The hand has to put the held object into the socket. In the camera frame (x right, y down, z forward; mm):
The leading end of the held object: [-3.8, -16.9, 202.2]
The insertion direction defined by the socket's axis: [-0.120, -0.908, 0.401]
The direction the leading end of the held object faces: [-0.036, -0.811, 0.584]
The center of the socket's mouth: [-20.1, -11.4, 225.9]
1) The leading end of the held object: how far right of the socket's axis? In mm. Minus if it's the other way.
15.7

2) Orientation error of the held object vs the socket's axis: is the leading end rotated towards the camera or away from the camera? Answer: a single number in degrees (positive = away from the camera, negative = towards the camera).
12

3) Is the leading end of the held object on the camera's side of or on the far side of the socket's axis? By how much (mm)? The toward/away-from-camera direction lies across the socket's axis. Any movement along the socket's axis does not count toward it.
23.9 mm to the camera's side

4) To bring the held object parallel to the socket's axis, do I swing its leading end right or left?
left
